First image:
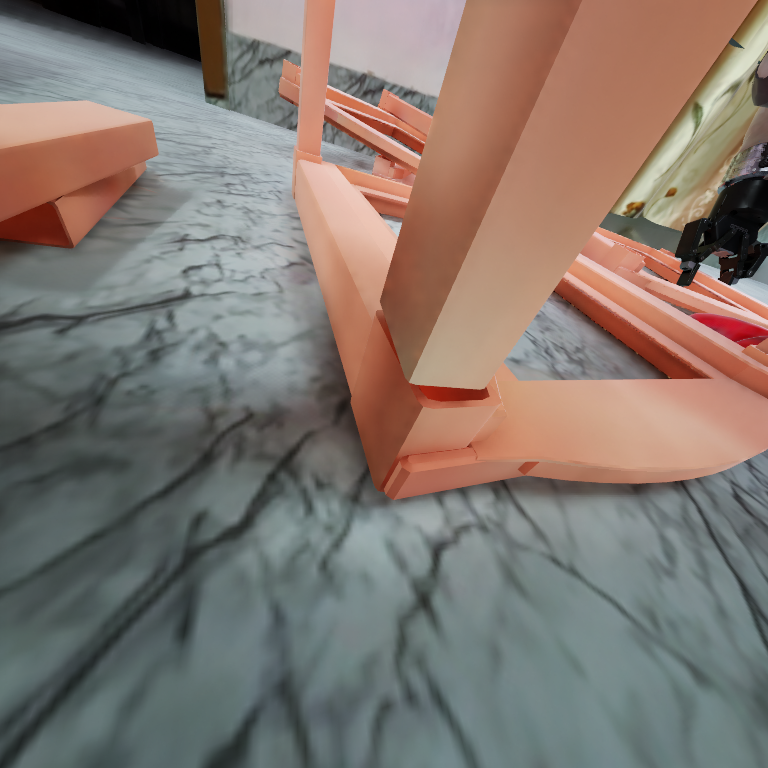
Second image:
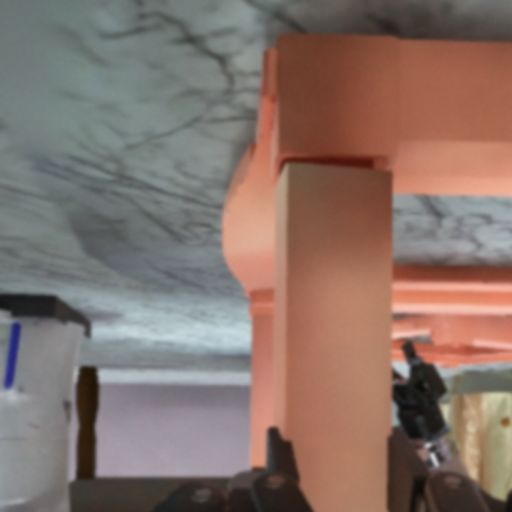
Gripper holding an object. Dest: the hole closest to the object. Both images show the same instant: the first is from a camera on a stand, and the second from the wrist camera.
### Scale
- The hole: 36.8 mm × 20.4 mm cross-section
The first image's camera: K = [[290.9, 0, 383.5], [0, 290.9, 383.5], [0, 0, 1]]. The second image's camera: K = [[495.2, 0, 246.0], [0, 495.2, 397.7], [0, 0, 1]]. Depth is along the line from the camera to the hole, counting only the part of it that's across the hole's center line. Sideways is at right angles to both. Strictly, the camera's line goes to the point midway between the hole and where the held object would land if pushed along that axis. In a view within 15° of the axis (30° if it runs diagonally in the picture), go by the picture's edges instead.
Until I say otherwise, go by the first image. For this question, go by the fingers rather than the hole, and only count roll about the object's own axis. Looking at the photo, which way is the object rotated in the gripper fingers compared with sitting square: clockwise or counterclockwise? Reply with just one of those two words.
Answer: clockwise

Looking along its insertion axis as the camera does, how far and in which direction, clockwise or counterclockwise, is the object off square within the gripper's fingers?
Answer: It's 7° clockwise off square in the fingers.

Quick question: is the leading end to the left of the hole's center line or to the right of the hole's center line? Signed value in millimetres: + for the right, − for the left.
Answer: -3.1

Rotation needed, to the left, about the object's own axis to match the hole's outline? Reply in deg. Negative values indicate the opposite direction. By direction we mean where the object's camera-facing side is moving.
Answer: -7

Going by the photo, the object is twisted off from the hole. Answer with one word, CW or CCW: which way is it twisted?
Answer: CW

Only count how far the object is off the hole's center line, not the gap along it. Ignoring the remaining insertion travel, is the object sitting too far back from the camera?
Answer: No.

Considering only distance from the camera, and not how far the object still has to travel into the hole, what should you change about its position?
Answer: Move it farther from the camera

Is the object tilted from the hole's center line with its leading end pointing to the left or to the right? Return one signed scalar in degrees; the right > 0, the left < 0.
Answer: 0
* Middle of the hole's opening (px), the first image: [432, 352]
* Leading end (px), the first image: [426, 338]
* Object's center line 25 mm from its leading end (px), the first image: [470, 238]
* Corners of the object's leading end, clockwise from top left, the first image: [378, 297], [438, 308], [487, 390], [407, 384]
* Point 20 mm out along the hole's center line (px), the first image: [464, 285]
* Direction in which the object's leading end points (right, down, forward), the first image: [-0.27, 0.71, 0.65]
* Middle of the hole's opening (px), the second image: [331, 172]
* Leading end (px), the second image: [331, 180]
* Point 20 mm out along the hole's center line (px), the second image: [330, 229]
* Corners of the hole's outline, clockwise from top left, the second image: [281, 155], [393, 158], [375, 186], [276, 184]
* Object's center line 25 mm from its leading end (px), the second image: [331, 253]
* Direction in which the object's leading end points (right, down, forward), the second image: [0.01, -1.00, 0.02]
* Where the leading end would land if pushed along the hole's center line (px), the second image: [332, 165]
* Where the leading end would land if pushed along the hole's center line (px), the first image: [419, 353]

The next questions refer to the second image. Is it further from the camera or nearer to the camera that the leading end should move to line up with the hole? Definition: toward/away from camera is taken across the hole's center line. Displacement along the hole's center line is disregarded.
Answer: Further

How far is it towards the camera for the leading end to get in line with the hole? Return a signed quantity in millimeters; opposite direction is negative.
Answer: -4.4
